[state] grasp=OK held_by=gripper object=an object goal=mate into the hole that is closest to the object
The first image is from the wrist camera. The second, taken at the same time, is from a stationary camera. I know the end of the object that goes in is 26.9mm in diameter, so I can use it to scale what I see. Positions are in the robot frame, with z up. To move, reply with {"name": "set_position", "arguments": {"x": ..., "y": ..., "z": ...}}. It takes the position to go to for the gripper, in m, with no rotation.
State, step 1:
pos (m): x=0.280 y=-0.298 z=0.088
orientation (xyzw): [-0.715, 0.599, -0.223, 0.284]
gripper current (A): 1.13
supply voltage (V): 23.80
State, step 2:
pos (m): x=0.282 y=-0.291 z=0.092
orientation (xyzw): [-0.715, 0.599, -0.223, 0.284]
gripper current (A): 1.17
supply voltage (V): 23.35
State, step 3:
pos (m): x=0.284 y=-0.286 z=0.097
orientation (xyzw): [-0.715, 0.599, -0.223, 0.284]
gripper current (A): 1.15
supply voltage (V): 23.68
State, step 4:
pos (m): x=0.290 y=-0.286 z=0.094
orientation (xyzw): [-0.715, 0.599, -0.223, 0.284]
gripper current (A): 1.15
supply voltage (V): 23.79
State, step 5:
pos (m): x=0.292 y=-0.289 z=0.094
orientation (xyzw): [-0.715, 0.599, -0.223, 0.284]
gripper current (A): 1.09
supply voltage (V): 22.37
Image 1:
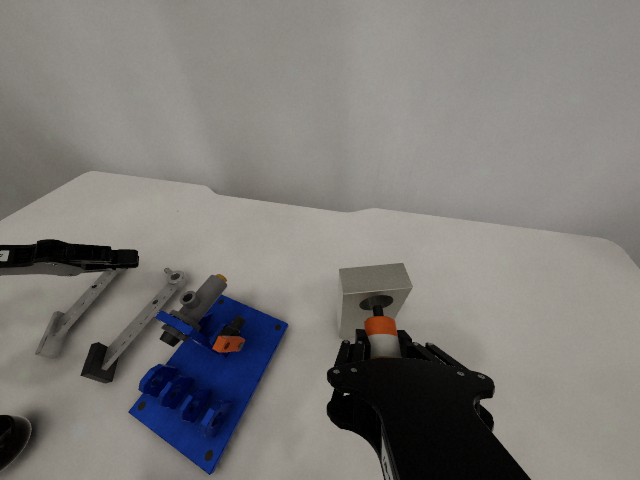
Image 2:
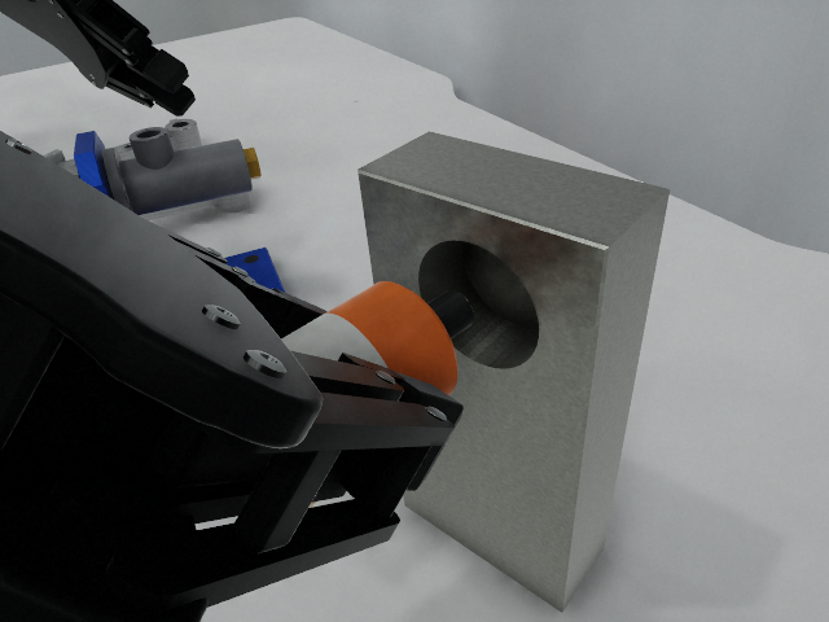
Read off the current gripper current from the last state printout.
1.09 A
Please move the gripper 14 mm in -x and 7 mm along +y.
{"name": "set_position", "arguments": {"x": 0.278, "y": -0.282, "z": 0.094}}
